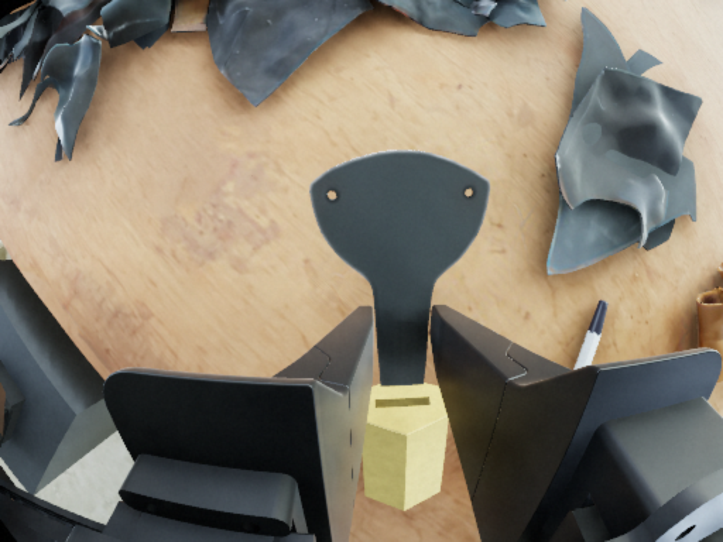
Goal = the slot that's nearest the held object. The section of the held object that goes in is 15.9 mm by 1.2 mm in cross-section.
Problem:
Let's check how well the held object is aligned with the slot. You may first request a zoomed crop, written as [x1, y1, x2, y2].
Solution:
[200, 220, 500, 520]
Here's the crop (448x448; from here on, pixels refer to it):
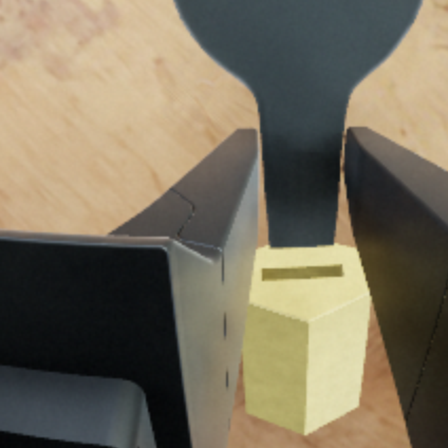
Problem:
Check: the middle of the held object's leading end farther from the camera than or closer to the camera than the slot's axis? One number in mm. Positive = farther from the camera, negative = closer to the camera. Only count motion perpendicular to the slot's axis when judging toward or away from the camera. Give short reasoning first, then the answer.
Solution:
Leading end at (301, 246), slot at (302, 272)
Gap along the axis ≈ 11.0 mm
Pushed straight in, it lands at (301, 284)
Its miss has a component of 12.1 px closer to the camera
Scale that way ≈ 2.58 px/mm
Offset = 12.1 / 2.58 = 4.7 mm
Answer: -4.7
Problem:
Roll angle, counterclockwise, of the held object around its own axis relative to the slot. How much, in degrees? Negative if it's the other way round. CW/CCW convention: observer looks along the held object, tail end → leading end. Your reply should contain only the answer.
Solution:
-1
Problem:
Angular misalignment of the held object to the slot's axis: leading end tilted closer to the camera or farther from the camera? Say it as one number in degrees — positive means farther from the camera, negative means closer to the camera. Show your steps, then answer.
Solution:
If it were straight, the held object would be seen about 55° from end-on
It's seen about 52° from end-on
Its tail end leans 55 - 52 = 3° closer to the camera, so its leading end points farther from the camera
Answer: 3
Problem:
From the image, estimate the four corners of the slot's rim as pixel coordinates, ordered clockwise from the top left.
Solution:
(261, 268), (342, 264), (345, 276), (261, 280)
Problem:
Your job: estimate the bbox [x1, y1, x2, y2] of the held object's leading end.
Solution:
[269, 242, 334, 249]
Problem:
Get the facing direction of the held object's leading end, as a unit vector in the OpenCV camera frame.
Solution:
[0.05, 0.94, 0.35]
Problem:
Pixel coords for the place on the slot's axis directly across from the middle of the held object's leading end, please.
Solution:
(302, 234)
